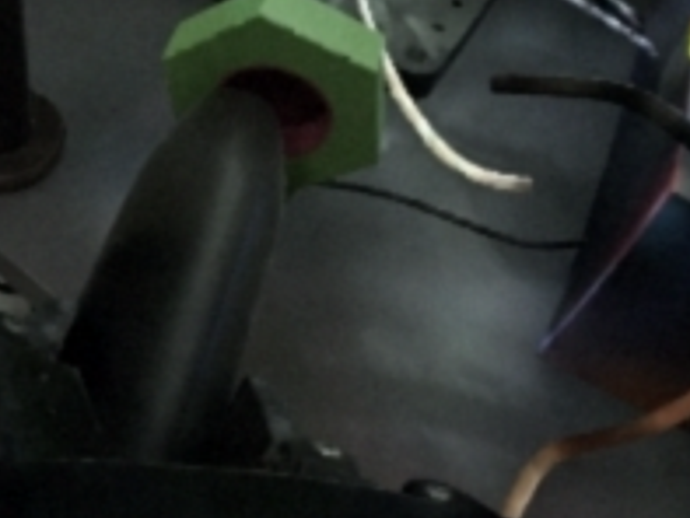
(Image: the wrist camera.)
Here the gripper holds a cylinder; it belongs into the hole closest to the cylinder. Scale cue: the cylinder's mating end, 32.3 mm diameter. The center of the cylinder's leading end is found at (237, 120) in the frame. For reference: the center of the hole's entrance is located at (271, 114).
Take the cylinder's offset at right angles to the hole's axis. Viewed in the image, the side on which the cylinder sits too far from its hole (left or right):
Left

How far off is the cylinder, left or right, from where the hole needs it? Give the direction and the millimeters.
8.3 mm left

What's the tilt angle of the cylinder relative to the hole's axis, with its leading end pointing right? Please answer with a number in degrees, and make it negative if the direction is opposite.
0

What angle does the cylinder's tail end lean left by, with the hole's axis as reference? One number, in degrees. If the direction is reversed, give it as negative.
0

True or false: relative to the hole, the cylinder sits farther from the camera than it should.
True

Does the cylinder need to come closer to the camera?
Yes.
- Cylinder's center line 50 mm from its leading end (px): (186, 259)
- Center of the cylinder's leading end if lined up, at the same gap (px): (269, 119)
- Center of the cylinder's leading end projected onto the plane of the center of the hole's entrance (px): (239, 115)
